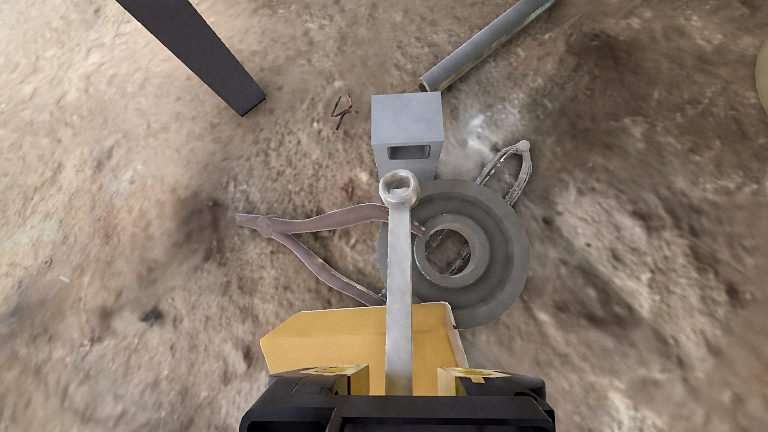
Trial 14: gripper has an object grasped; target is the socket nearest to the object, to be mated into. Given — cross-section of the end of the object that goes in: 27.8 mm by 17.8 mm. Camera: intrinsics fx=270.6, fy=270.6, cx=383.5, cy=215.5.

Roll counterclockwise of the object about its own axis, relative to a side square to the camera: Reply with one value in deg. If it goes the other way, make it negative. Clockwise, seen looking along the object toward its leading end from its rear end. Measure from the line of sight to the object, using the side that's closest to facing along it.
10
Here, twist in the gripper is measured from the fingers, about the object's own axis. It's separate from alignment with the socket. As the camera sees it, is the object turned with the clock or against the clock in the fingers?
against
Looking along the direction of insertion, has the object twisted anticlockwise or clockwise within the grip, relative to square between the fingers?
anticlockwise
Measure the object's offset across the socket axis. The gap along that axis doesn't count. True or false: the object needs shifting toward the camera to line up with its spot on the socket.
False
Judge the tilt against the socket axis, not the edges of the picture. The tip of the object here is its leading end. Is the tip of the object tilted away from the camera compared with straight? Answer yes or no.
yes
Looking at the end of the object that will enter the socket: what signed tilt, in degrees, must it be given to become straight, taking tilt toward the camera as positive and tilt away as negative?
13°
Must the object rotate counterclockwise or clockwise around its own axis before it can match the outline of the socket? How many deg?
Clockwise, 9°
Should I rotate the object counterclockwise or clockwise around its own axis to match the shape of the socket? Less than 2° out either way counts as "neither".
Clockwise
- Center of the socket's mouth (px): (408, 152)
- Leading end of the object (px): (399, 175)
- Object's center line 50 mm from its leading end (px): (400, 237)
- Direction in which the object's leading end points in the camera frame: [0.01, -0.88, 0.47]
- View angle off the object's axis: 53°
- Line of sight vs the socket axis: 62°
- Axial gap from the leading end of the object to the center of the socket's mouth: 20.3 mm
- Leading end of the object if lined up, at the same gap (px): (409, 177)
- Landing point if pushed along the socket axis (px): (398, 150)
